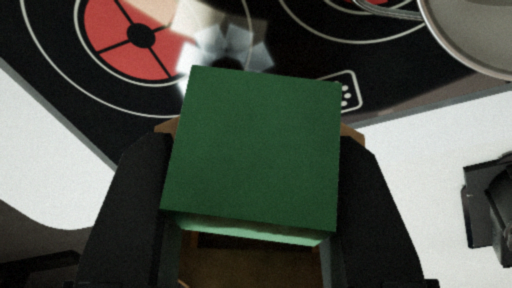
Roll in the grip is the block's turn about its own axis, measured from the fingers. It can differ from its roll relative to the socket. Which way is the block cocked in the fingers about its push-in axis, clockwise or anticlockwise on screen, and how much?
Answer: clockwise, 8°

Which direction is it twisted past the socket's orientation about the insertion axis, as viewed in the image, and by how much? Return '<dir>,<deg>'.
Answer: clockwise,5

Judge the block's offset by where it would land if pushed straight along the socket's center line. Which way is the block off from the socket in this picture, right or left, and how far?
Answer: Left, 1 mm

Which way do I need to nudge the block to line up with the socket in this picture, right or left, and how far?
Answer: Right, 1 mm

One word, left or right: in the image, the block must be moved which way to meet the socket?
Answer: right
